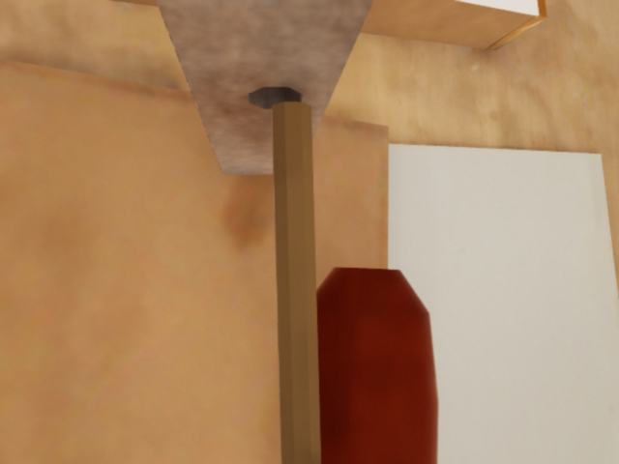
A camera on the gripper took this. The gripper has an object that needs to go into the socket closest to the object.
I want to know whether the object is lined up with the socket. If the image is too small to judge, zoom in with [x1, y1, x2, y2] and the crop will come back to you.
[220, 50, 390, 220]
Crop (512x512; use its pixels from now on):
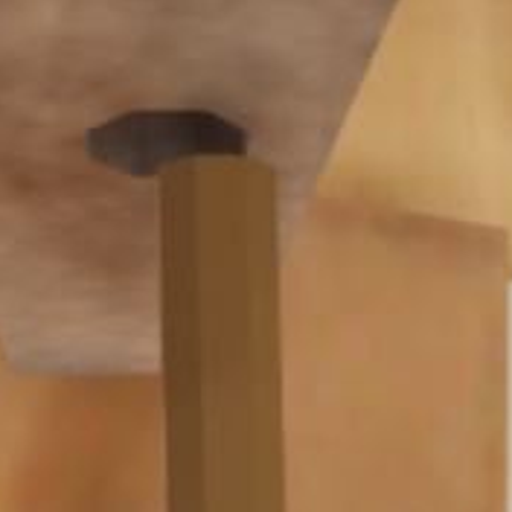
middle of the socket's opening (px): [168, 145]
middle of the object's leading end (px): [215, 174]
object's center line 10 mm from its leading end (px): [218, 311]
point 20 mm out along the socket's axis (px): [176, 403]
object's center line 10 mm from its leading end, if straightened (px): [220, 308]
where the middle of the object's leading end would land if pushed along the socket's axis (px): [213, 121]

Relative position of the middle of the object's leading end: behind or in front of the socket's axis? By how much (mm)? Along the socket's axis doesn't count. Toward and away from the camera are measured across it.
4.1 mm in front

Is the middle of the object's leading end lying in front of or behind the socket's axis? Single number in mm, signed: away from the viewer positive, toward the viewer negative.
-4.1

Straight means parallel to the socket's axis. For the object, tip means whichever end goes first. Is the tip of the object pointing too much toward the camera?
Yes
